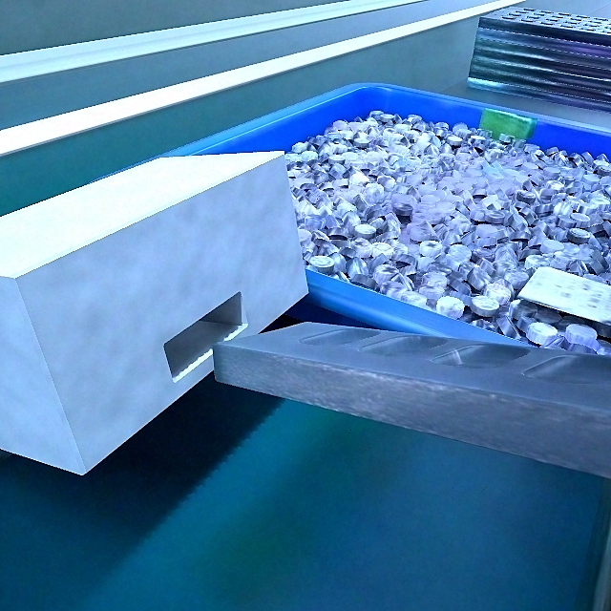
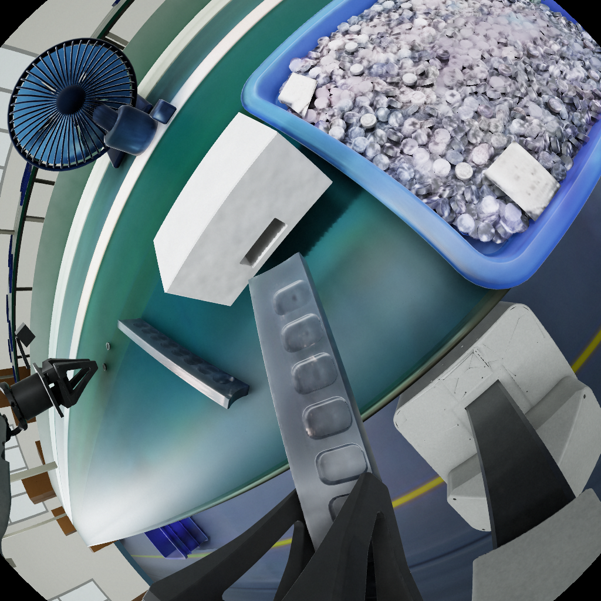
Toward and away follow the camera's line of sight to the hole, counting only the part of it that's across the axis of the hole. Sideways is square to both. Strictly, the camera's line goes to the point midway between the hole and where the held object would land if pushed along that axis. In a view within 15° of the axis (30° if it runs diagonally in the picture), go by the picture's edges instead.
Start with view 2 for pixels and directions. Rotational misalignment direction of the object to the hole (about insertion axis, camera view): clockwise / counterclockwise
clockwise
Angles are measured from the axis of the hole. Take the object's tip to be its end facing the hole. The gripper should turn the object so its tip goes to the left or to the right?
So the tip goes to the left.
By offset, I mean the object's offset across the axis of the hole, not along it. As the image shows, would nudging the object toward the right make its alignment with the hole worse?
No
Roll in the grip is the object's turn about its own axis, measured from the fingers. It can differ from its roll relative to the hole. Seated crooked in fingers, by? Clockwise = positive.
+16°
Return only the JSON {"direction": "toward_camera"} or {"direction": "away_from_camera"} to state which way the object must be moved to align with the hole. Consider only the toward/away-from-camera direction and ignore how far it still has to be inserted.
{"direction": "toward_camera"}
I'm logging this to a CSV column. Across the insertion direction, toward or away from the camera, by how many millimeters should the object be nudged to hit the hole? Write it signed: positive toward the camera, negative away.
1.8
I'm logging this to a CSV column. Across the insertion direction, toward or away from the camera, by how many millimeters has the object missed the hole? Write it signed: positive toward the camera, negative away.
-1.8
